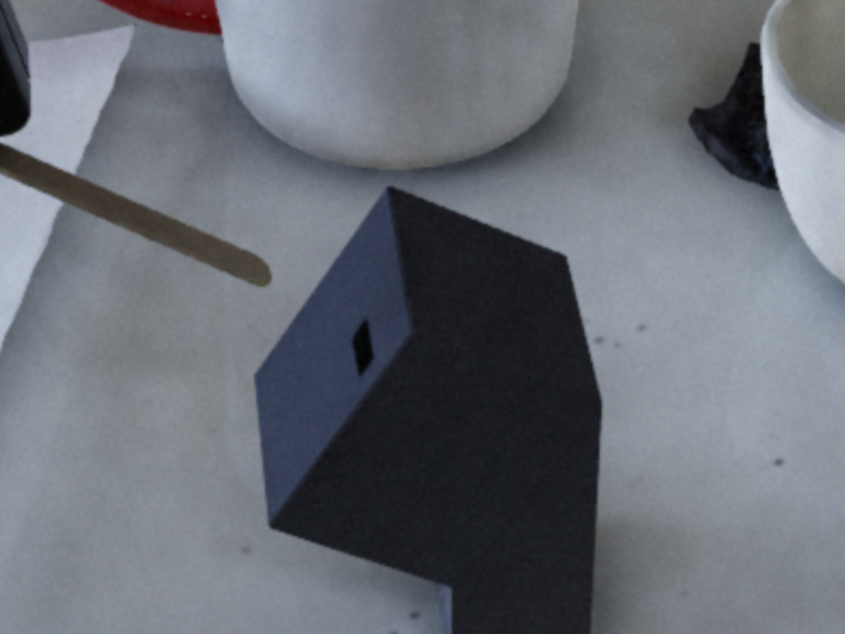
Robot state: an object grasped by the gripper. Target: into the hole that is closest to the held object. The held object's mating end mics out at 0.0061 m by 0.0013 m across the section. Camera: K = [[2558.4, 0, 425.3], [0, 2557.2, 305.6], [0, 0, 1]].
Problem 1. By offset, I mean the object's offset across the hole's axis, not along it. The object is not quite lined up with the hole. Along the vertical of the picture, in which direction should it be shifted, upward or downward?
Downward
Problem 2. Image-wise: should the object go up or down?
Down
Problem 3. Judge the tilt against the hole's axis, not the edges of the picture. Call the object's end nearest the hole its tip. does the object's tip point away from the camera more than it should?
yes
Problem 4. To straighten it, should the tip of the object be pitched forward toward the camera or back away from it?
The tip should be pitched forward toward the camera.
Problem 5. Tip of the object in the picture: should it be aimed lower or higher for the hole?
higher
